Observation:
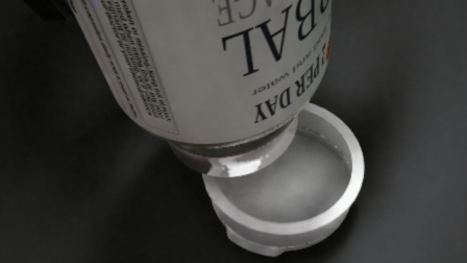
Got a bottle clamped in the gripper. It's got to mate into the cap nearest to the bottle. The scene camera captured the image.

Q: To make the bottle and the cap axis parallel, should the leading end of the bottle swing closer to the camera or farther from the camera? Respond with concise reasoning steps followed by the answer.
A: If it were straight, the bottle would be seen about 38° from end-on
It's seen about 36° from end-on
Its rear end leans 38 - 36 = 2° closer to the camera, so its leading end points farther from the camera
Final answer: Closer
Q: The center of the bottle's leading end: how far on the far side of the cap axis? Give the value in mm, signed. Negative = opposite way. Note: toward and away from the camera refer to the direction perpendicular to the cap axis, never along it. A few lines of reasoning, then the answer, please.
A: Leading end at [230, 118], cap at [281, 161]
Gap along the axis ≈ 2.4 mm
Pushed straight in, it lands at [231, 124]
Its miss has a component of 38.1 px farther from the camera
Scale that way ≈ 3.15 px/mm
Offset = 38.1 / 3.15 = 12.1 mm
Final answer: +12.1
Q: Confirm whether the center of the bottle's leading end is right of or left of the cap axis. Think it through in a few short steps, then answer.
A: Leading end at [230, 118], cap at [281, 161]
Gap along the axis ≈ 2.4 mm
Pushed straight in, it lands at [231, 124]
Its miss has a component of 50.2 px left
Scale that way ≈ 3.85 px/mm
Offset = 50.2 / 3.85 = 13.0 mm
Final answer: Left
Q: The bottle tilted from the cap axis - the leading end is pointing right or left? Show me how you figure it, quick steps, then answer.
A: Leading end at [230, 118]
30 mm back along its center line: [213, 39]
If it were straight, that would be at [224, 34]
The difference has a component of 10.8 px left
At about 4.57 px/mm, that's 10.8 / 4.57 = 2.4 mm
Its rear end leans asin(2.4 / 30) = 5° that way, so its leading end points right
Final answer: Right
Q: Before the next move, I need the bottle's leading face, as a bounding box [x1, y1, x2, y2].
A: [165, 66, 298, 177]
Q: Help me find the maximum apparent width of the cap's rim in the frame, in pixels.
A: 139 px
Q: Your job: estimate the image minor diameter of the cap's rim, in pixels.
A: 116 px
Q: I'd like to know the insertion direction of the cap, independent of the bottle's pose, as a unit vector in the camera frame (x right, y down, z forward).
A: [0.06, 0.51, 0.86]
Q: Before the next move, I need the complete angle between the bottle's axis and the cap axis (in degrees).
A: 5°
